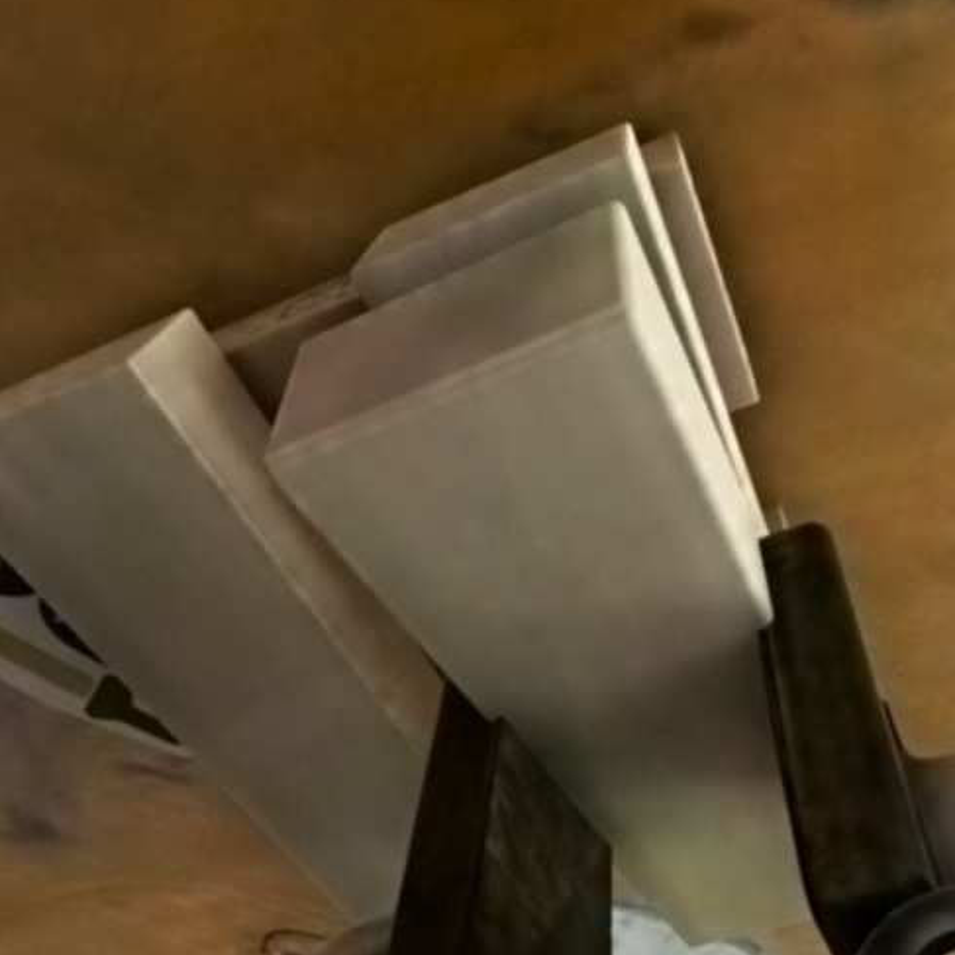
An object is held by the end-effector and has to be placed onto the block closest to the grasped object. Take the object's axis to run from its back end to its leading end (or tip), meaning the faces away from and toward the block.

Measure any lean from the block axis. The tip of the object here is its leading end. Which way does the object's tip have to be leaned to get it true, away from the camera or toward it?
Away

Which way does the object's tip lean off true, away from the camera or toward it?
Toward

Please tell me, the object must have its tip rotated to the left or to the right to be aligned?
To the right.

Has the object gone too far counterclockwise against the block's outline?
Yes

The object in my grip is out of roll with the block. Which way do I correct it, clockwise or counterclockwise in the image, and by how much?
Clockwise, by 2°.

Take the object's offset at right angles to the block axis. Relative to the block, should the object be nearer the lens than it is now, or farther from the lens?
Farther

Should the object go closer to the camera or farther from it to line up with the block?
Farther

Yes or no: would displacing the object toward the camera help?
No
